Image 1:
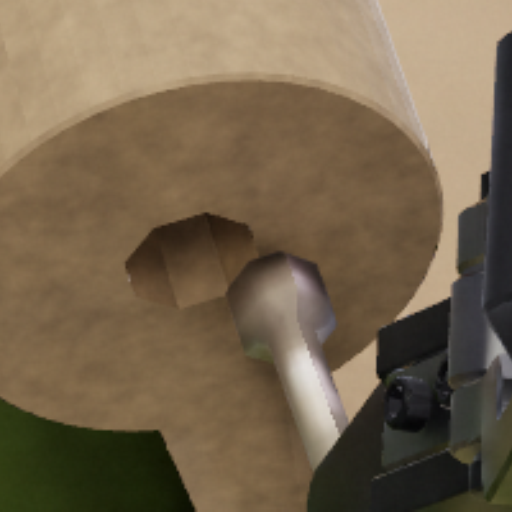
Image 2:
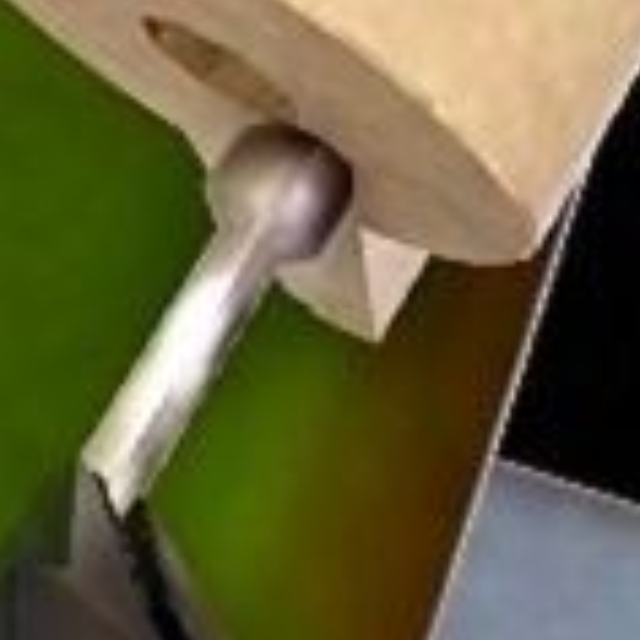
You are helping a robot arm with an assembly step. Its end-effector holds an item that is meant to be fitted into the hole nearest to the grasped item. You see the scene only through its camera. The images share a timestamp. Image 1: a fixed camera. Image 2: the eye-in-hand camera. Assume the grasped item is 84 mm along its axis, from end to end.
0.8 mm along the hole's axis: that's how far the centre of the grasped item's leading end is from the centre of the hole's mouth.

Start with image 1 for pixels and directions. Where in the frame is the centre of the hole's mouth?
x=192, y=261

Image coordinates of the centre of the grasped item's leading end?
x=271, y=282

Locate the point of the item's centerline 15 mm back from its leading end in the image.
x=306, y=379

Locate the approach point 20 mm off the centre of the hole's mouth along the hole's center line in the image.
x=234, y=400

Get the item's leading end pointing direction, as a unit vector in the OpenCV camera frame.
[-0.21, -0.64, 0.74]

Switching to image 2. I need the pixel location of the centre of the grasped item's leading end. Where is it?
x=307, y=149

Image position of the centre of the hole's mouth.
x=221, y=70

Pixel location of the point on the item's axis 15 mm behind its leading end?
x=210, y=312

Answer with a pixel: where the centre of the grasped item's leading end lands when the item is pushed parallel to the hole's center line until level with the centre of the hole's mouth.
x=312, y=141

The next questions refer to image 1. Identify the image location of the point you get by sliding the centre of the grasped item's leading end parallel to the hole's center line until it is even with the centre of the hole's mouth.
x=269, y=276

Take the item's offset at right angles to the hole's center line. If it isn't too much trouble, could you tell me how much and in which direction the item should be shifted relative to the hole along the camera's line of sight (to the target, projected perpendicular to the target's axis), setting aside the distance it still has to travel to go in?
6.2 mm toward the camera

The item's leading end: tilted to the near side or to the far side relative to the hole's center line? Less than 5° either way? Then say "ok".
ok

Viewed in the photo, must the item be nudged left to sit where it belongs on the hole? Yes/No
Yes

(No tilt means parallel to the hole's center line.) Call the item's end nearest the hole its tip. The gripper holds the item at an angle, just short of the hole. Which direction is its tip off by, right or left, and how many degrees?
Left, 1.9 degrees

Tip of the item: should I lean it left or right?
Right.
